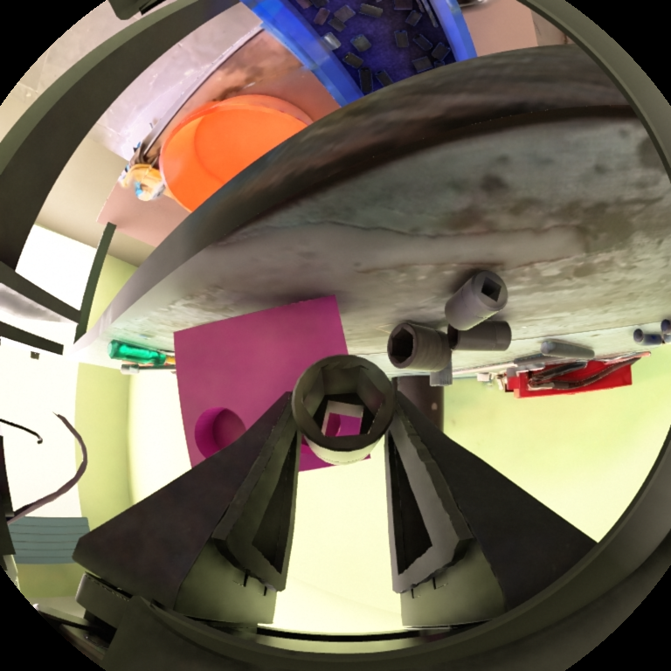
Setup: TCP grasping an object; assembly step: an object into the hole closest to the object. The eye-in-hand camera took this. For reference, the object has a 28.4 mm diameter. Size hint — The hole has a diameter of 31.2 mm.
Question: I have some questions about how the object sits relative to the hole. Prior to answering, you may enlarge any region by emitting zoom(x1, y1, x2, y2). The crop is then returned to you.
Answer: zoom(220, 340, 450, 570)
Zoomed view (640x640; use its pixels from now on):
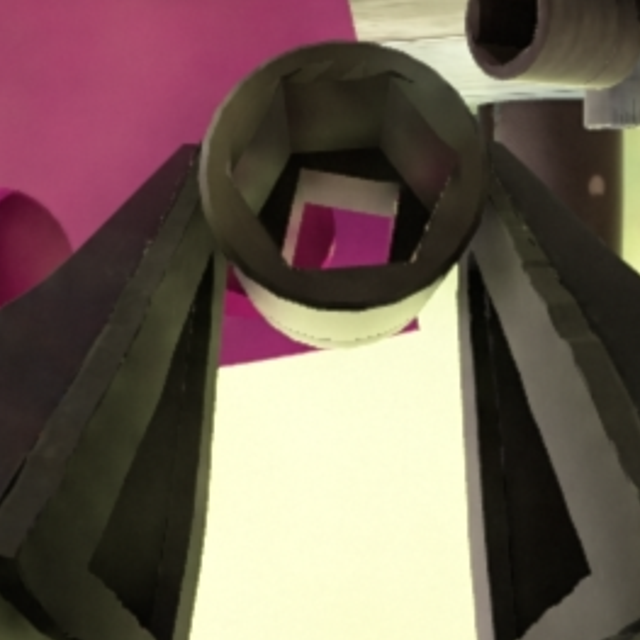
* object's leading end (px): (339, 251)
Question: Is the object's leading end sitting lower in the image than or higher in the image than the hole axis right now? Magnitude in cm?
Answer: 0.08 cm lower
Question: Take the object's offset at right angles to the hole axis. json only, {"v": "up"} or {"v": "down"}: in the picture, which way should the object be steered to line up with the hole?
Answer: {"v": "up"}
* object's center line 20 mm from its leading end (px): (341, 214)
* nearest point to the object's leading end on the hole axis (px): (225, 244)
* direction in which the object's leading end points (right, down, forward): [0.01, 0.53, 0.85]
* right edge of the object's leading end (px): (440, 249)
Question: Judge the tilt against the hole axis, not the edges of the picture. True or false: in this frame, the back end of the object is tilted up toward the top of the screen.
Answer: True
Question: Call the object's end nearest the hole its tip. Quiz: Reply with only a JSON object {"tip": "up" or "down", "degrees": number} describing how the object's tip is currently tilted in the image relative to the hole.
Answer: {"tip": "down", "degrees": 19}
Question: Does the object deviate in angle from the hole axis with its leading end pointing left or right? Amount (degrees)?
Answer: 1 degree left
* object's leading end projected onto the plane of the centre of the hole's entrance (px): (339, 236)
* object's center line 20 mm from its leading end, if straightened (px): (340, 269)
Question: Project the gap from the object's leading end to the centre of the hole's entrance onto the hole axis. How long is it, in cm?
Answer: Hard to tell from nearly end-on: roughly 2.20 to 3.70 cm. A look from the side would help.
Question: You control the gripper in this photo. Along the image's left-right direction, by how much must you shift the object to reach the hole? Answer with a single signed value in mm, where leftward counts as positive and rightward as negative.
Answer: +16.3 mm
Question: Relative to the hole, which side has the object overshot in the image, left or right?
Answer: Right
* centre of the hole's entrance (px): (245, 231)
